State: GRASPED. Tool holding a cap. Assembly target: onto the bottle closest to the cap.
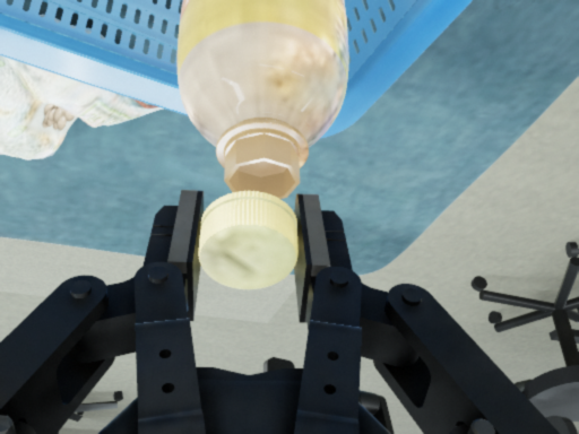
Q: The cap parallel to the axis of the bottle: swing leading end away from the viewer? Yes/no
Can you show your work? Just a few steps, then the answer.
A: Leading end at (249, 226)
10 mm back along its center line: (249, 249)
If it were straight, that would be at (249, 254)
The difference has a component of 3.9 px toward the viewer
At about 1.64 px/mm, that's 3.9 / 1.64 = 2.4 mm
Its tail end leans asin(2.4 / 10) = 14° that way, so its leading end points away from the viewer
Answer: No
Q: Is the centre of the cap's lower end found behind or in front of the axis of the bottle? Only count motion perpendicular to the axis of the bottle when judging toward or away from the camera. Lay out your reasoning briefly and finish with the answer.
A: Leading end at (249, 226), bottle at (262, 181)
Gap along the axis ≈ 18.8 mm
Pushed straight on, it lands at (249, 178)
Its miss has a component of 3.1 px toward the viewer
Scale that way ≈ 1.8 px/mm
Offset = 3.1 / 1.8 = 1.7 mm
Answer: In front
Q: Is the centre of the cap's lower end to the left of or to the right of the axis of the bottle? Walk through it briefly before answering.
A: Leading end at (249, 226), bottle at (262, 181)
Gap along the axis ≈ 18.8 mm
Pushed straight on, it lands at (249, 178)
Its miss has a component of 12.5 px to the left
Scale that way ≈ 3.02 px/mm
Offset = 12.5 / 3.02 = 4.1 mm
Answer: Left
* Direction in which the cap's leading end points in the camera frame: [-0.04, -0.69, 0.73]
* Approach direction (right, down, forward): [-0.03, -0.84, 0.55]
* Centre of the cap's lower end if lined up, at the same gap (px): (262, 229)
